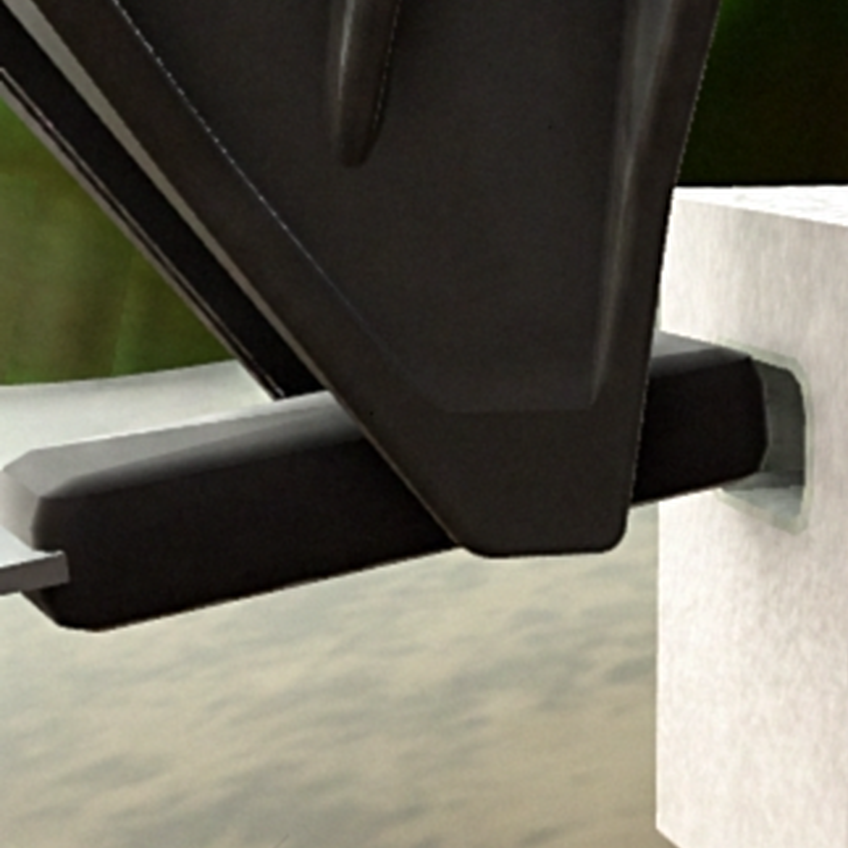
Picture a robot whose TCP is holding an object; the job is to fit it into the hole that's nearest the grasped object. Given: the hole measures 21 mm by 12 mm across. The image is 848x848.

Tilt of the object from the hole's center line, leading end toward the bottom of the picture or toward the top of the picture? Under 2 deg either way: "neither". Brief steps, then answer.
Leading end at (729, 396)
50 mm back along its center line: (102, 530)
If it were straight, that would be at (83, 429)
The difference has a component of 101.4 px toward the bottom of the picture
At about 13.94 px/mm, that's 101.4 / 13.94 = 7.3 mm
Its tail end leans asin(7.3 / 50) = 8° that way, so its leading end points toward the top of the picture
Final answer: Up
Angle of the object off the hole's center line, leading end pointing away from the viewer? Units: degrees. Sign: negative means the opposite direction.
4
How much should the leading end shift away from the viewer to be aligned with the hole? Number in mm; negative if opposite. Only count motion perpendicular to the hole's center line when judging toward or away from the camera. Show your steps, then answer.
Leading end at (729, 396), hole at (755, 432)
Gap along the axis ≈ 1.8 mm
Pushed straight in, it lands at (749, 395)
Its miss has a component of 4.7 px away from the viewer
Scale that way ≈ 4.46 px/mm
Offset = 4.7 / 4.46 = 1.1 mm
Final answer: -1.1
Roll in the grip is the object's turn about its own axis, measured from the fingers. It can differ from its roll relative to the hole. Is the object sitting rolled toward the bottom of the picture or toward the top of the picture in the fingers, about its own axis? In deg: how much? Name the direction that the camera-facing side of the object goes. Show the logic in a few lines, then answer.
Across its leading end, its midline runs from (722, 338) to (735, 454)
Square in the fingers, that would run from (723, 338) to (735, 454)
So it's rolled about 1° toward the top of the picture
Final answer: Up, 1 deg
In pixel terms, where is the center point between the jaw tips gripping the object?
(487, 527)
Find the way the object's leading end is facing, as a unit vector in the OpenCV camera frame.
[0.84, -0.15, 0.53]
